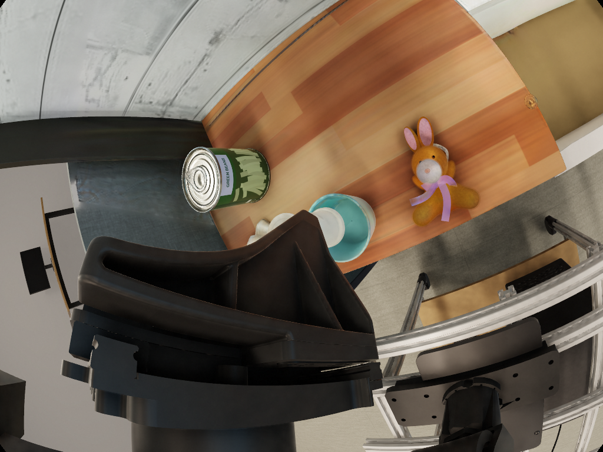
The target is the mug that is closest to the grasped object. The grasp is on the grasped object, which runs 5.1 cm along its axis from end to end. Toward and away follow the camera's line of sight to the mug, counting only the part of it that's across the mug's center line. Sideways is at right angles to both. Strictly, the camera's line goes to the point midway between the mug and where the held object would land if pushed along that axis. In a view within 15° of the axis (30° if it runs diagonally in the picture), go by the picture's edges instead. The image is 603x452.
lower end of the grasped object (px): [327, 227]
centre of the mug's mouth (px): [336, 228]
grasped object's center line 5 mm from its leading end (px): [323, 228]
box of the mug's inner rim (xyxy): [307, 195, 368, 260]
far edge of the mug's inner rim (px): [310, 241]
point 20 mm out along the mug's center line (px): [325, 234]
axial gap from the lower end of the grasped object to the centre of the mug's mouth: 23 mm
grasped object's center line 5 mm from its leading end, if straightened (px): [324, 228]
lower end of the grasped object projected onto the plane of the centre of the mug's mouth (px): [339, 221]
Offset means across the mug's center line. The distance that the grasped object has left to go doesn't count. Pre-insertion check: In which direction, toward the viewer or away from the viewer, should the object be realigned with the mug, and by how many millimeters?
Away from the viewer, 6 mm
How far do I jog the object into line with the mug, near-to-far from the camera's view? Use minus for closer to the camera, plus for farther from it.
+6 mm
